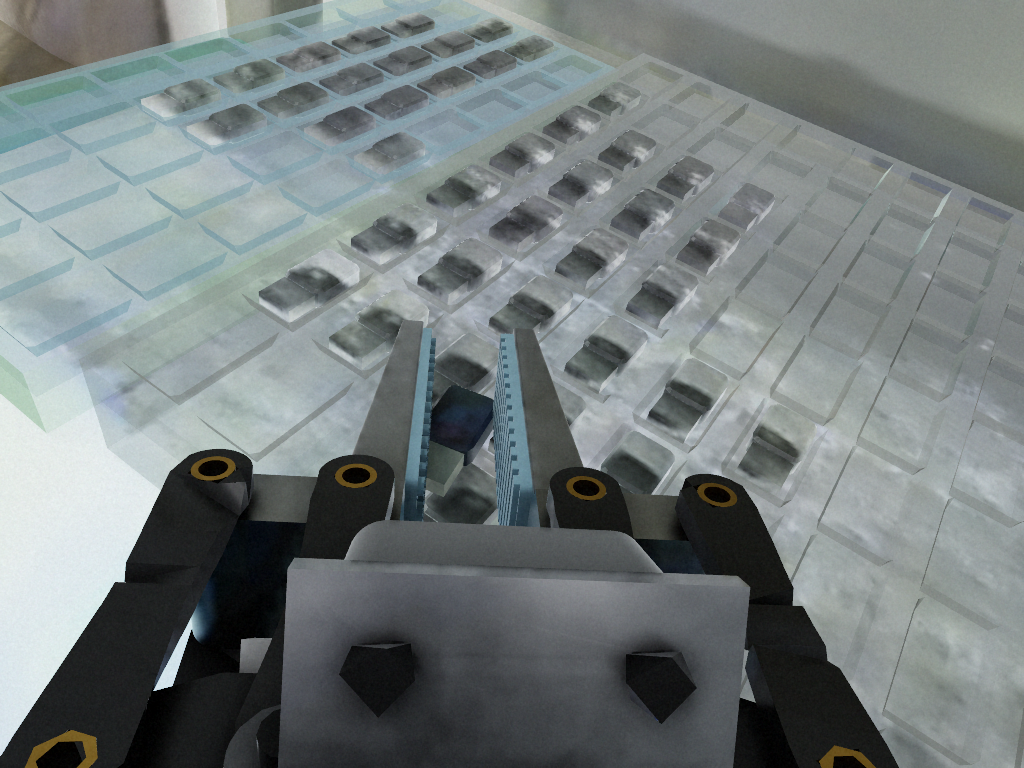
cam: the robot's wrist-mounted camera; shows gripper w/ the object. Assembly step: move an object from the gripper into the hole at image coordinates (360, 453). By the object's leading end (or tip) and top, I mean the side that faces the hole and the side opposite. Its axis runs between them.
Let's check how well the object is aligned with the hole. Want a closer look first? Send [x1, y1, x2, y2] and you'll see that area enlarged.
[220, 190, 780, 750]
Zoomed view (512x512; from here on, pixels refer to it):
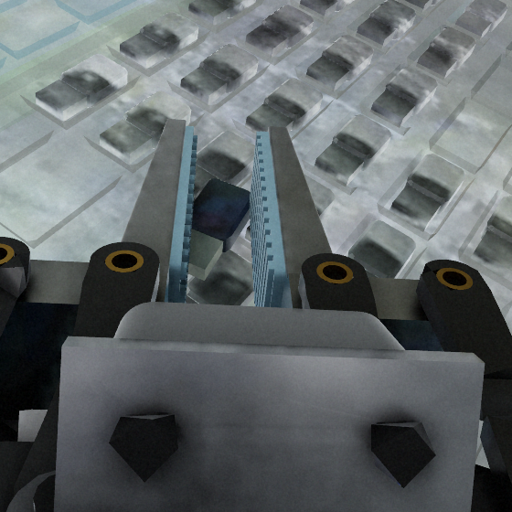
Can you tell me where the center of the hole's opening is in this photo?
(128, 240)
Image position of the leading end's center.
(208, 236)
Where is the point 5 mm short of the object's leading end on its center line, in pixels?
(209, 223)
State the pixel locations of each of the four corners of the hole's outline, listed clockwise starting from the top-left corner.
(52, 259), (143, 187), (197, 222), (110, 302)
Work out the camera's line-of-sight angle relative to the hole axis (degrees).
39°
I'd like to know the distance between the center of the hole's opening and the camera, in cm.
19.0 cm
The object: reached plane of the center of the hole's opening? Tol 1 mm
no
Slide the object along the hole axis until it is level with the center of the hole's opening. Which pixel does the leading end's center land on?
(206, 249)
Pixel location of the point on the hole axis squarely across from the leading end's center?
(128, 226)
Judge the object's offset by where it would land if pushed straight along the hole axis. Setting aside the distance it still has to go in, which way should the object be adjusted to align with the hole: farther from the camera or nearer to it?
Farther
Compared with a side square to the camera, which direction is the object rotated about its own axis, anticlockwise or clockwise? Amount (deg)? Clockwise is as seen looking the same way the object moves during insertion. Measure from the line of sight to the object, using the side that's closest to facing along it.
clockwise, 24°
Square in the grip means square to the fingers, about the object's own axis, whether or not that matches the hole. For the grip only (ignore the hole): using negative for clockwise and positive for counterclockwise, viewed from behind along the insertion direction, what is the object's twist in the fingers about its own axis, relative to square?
-25°
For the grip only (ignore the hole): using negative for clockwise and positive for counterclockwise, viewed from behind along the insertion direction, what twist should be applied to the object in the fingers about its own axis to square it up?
25°
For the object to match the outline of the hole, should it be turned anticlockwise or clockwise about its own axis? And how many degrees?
clockwise, 11°
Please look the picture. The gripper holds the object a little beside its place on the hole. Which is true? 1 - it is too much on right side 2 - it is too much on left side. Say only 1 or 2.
1
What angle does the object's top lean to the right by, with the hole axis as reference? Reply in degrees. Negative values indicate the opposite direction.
-4
